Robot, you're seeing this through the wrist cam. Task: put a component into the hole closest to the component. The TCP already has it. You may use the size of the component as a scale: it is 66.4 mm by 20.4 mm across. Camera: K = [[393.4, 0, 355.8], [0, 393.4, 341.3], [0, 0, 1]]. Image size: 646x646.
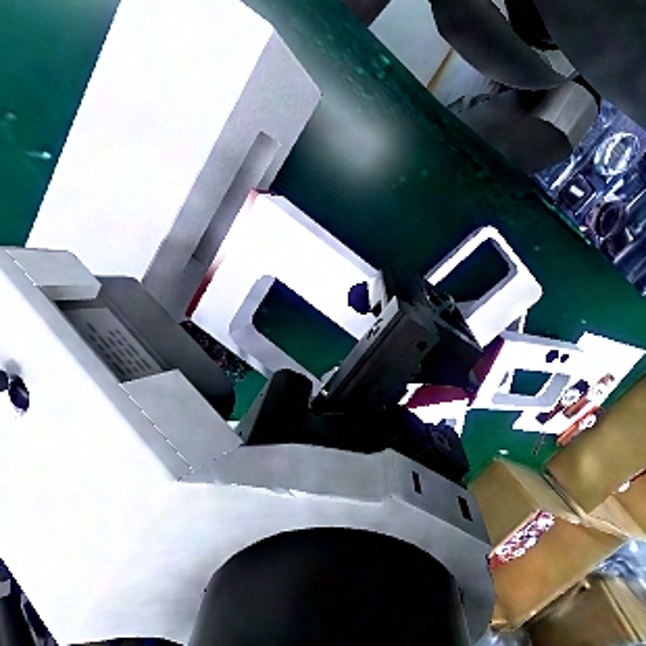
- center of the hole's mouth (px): [231, 208]
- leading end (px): [228, 254]
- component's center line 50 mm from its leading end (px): [316, 324]
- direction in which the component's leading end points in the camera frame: [-0.78, -0.62, 0.01]
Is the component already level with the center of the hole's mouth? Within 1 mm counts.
no
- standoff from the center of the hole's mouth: 10.2 mm
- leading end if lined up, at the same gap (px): [250, 222]
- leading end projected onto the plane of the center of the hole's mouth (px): [209, 240]
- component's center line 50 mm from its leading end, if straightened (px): [317, 322]
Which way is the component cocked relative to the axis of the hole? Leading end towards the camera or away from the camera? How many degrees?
away, 1°
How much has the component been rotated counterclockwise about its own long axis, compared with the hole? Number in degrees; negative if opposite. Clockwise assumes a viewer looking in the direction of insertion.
5
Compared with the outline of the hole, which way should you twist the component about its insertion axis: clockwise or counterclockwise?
Twist it clockwise.
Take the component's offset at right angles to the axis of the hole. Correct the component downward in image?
No
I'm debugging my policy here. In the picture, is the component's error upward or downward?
Downward
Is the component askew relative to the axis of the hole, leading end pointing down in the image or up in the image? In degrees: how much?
up, 1°
